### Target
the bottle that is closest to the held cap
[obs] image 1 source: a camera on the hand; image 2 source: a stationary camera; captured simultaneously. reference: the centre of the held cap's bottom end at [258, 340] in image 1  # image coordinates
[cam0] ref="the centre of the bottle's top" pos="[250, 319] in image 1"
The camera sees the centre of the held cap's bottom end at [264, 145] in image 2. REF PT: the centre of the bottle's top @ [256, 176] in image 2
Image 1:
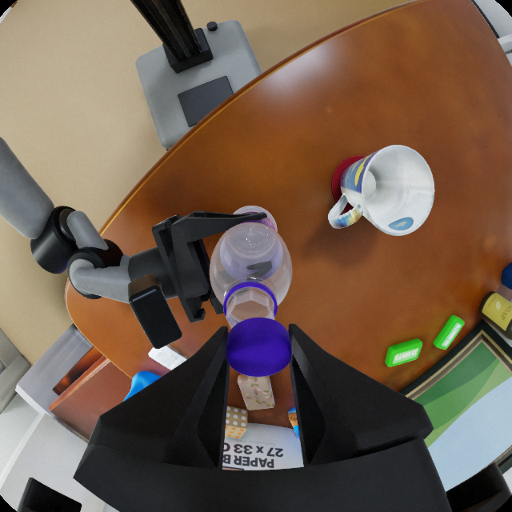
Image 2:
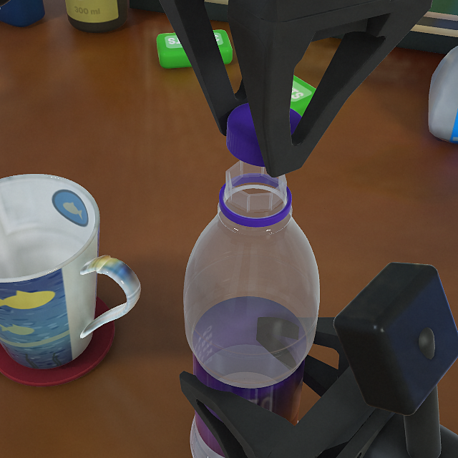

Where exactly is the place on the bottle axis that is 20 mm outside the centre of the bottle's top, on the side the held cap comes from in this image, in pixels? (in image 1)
[249, 344]

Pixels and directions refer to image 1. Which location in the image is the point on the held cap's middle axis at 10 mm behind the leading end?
[259, 356]

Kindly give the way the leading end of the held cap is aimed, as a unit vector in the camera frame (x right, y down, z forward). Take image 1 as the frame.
[-0.02, -0.40, 0.92]

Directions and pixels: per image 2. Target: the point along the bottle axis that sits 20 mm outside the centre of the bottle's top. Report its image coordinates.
[258, 134]

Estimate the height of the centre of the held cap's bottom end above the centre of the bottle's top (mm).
10.2 mm

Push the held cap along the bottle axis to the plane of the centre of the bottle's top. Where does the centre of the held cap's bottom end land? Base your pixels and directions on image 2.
[262, 166]

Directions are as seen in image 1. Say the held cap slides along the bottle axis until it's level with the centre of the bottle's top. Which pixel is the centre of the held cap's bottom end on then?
[258, 328]

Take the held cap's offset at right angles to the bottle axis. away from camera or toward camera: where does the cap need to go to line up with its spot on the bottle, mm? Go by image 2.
toward camera, 6.7 mm

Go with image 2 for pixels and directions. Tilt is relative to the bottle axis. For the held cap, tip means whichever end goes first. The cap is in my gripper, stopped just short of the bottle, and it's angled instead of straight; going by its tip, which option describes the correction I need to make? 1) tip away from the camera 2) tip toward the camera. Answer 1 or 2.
1

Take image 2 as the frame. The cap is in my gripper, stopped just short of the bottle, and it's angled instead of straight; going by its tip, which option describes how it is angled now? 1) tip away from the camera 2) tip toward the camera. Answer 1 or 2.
2

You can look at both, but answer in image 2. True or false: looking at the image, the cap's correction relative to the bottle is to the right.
False

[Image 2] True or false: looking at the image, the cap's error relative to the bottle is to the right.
True

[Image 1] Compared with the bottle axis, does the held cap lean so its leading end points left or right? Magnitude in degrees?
0°

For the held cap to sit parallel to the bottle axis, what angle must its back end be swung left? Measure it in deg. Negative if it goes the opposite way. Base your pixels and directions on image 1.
0
